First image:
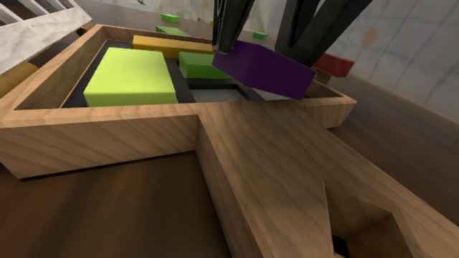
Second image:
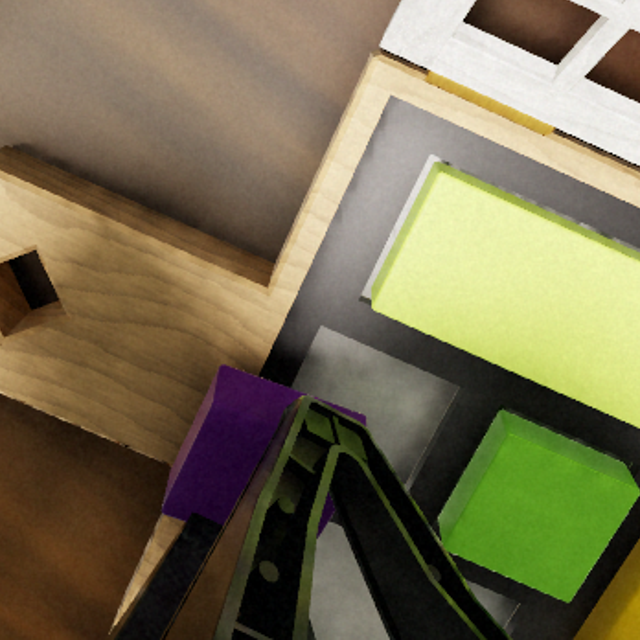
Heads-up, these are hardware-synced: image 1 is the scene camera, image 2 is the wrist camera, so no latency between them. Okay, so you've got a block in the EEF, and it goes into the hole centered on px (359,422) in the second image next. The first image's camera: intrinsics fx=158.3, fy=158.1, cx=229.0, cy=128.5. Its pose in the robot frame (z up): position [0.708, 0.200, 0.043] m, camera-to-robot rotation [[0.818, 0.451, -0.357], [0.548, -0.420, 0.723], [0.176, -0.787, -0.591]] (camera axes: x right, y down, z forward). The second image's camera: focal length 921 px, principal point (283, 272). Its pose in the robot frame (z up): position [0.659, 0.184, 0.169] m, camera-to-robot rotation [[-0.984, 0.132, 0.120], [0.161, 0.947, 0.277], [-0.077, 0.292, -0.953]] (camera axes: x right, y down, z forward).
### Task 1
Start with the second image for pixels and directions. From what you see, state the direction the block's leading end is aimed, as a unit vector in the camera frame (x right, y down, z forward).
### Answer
[0.06, -0.52, 0.85]
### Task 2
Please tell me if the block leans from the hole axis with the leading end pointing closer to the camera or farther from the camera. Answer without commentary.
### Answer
Closer
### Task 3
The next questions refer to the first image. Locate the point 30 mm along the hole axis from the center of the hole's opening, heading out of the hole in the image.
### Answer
(234, 25)
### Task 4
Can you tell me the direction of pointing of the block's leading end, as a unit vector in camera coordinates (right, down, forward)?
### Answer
[-0.32, 0.86, 0.40]
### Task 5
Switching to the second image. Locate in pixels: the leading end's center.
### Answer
(266, 442)
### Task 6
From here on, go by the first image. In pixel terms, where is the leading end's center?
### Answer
(254, 82)
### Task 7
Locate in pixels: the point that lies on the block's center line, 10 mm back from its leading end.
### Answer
(264, 56)
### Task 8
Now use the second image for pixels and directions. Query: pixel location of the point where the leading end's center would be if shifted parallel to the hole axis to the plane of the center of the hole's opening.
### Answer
(272, 409)
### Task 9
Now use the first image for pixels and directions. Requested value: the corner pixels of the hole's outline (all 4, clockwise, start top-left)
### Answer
(186, 83), (236, 83), (263, 109), (201, 113)
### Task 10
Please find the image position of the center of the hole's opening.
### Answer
(222, 95)
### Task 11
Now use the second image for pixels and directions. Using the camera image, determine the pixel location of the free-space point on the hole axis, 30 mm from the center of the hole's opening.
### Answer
(359, 506)
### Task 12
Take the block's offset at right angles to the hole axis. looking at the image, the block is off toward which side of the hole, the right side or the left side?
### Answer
the left side
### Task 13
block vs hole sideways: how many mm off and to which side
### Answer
16.7 mm, left
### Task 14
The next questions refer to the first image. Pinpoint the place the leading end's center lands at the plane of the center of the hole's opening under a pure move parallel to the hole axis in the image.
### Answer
(245, 112)
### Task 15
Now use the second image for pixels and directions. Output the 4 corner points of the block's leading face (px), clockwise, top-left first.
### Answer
(221, 361), (368, 413), (306, 516), (169, 470)
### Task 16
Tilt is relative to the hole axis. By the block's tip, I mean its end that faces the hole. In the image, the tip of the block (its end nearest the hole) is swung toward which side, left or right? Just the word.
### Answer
left
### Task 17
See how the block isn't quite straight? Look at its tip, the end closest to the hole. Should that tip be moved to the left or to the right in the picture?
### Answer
Right
